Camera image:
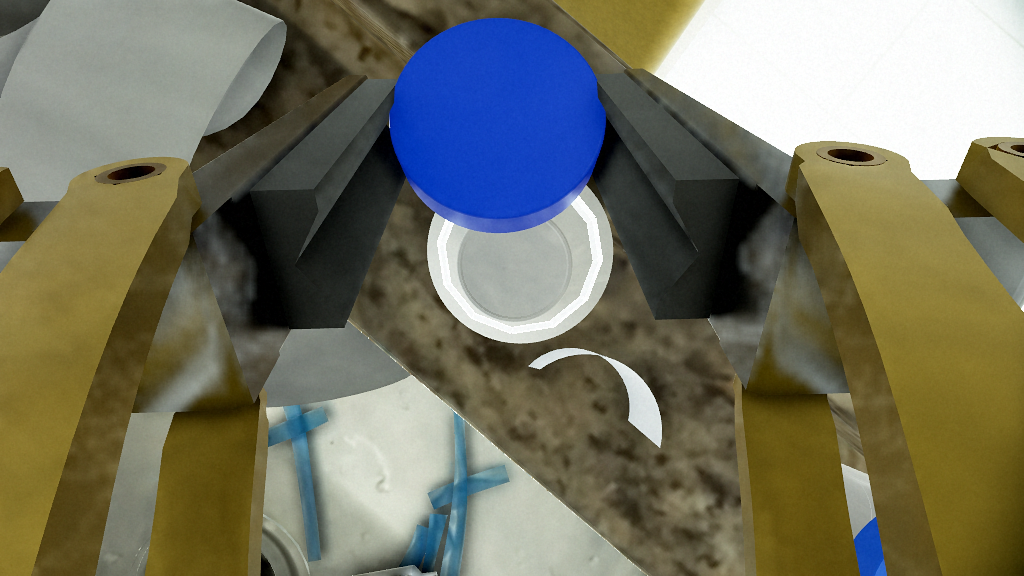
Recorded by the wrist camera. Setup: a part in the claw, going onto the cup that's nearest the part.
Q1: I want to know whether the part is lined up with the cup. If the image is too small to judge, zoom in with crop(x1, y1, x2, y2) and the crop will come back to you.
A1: crop(190, 0, 700, 510)
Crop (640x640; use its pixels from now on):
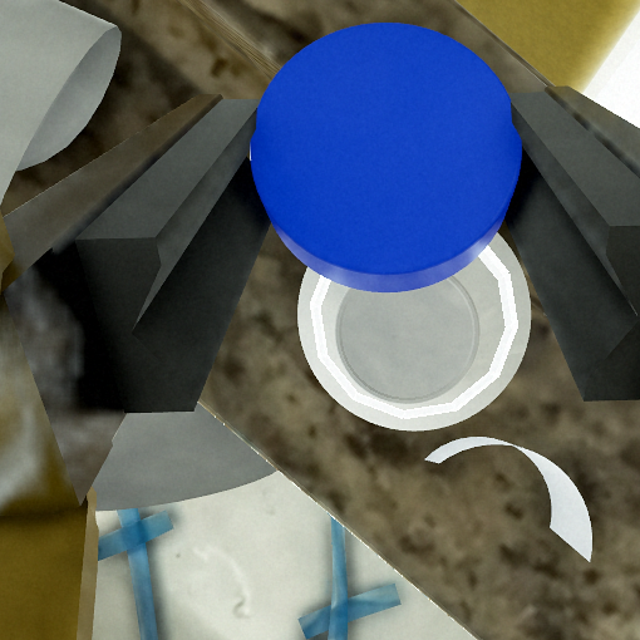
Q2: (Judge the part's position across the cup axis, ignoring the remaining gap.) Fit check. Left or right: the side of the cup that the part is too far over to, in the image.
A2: Left
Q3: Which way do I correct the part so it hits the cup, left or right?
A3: right
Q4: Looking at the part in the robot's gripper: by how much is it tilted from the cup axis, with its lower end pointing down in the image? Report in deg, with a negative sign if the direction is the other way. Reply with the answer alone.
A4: 9
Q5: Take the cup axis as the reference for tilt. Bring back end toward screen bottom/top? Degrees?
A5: Toward screen bottom, 9°
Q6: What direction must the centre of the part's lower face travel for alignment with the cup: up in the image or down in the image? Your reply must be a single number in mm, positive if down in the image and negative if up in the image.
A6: 25
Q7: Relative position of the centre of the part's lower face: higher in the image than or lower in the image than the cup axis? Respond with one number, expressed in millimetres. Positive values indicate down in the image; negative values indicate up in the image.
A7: -25
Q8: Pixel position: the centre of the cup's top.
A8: (414, 314)
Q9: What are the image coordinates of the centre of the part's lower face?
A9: (387, 170)
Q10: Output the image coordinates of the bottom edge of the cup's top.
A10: (414, 419)
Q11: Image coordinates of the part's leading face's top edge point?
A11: (387, 57)
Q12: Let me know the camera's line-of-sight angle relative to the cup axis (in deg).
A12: 5 deg
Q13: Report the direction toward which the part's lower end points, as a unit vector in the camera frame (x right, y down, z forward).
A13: [-0.01, 0.18, 0.98]
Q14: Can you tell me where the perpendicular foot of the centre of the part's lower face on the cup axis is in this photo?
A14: (415, 311)
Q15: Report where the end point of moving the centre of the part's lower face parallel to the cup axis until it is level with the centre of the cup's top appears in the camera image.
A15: (387, 181)
